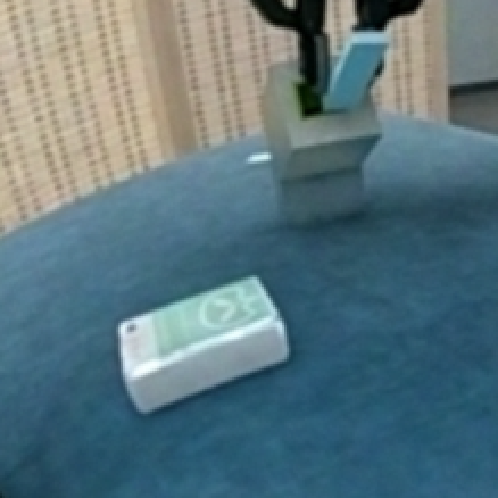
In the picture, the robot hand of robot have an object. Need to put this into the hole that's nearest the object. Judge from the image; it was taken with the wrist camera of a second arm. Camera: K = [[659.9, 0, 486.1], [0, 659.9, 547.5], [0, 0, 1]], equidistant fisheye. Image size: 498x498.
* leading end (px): [338, 97]
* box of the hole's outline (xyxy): [295, 78, 342, 117]
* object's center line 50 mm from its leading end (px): [359, 56]
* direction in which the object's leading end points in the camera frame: [-0.41, -0.17, 0.90]
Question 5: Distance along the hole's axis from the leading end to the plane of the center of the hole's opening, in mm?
Can't tell exactly at this size: roughly 0 to 31 mm. A closer look would help.
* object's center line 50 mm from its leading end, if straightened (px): [359, 57]
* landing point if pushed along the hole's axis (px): [338, 97]
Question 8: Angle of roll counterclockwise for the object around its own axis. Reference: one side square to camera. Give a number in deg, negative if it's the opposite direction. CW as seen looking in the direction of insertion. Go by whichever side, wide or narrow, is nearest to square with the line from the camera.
26.0
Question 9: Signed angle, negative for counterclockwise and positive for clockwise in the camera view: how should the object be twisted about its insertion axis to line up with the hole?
-9.4°
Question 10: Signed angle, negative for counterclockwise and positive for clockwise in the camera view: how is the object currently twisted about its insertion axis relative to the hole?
9.4°
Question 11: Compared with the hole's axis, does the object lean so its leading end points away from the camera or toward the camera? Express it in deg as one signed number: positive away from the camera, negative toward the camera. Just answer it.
-0.6
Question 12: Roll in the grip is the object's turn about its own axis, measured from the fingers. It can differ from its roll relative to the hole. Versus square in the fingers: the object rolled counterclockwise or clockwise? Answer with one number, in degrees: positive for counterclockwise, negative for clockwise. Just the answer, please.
-8.7
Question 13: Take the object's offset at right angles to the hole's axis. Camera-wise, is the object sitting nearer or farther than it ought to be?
farther
